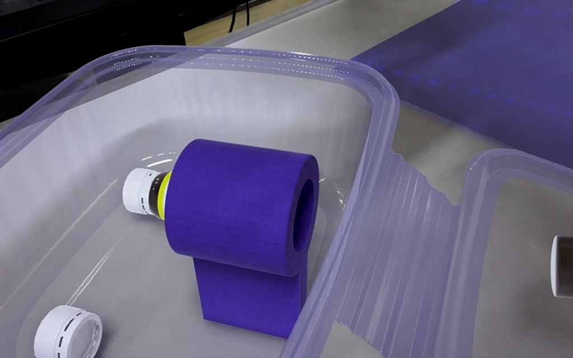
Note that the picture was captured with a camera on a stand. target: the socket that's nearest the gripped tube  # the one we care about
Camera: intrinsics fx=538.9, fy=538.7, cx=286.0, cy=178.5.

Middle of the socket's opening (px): [304, 215]
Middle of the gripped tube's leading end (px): [555, 265]
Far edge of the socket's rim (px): [311, 217]
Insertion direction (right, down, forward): [-0.95, -0.15, 0.26]
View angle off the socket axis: 77°
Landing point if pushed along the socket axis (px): [304, 221]
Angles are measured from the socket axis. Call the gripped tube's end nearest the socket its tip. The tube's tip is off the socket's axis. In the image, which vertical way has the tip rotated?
Down
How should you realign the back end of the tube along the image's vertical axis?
Tilt it down
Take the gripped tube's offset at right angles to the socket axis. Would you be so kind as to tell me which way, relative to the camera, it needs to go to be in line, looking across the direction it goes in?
Toward the camera
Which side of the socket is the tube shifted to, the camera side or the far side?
The far side, 2.7 mm.
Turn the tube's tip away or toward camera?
toward
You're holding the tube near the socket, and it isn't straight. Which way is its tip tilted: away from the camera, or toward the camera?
away
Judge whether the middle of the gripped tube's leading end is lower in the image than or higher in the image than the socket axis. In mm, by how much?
1.8 mm lower
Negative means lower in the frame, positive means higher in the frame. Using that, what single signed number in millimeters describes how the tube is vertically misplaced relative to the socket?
-1.8 mm
